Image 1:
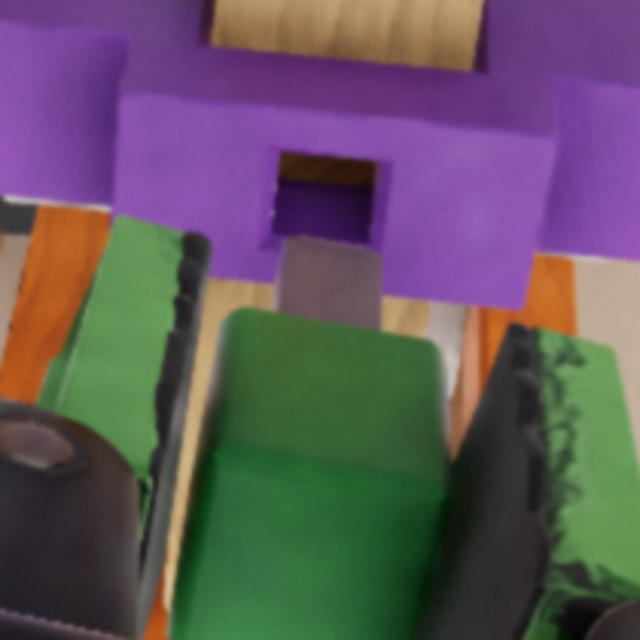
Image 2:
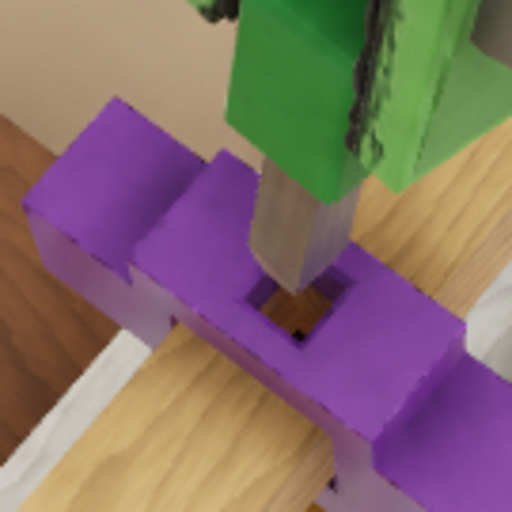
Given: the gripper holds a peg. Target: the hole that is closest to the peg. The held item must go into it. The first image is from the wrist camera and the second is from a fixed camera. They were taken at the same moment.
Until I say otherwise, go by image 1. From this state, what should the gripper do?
Swing the peg's tail end 14 deg farther from the camera, pivoting on its leading end. Turn it 4 deg counterclockwise, as seen from its tail end. Then push it straight in.
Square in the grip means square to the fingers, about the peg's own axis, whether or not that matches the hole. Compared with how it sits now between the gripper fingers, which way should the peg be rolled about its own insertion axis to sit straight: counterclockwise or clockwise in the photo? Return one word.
clockwise
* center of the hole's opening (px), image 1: (324, 205)
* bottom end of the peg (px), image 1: (325, 268)
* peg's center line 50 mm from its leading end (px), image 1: (307, 565)
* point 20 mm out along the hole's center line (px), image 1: (311, 350)
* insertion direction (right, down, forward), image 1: [0.13, -0.65, 0.75]
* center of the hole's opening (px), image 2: (294, 290)
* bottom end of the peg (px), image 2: (292, 269)
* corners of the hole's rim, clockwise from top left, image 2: (288, 237), (351, 284), (300, 345), (237, 297)
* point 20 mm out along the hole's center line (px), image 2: (287, 224)
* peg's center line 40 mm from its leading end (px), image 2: (337, 55)
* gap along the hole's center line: 8.3 mm
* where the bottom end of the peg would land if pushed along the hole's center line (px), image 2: (295, 296)
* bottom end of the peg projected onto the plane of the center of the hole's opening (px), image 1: (330, 210)
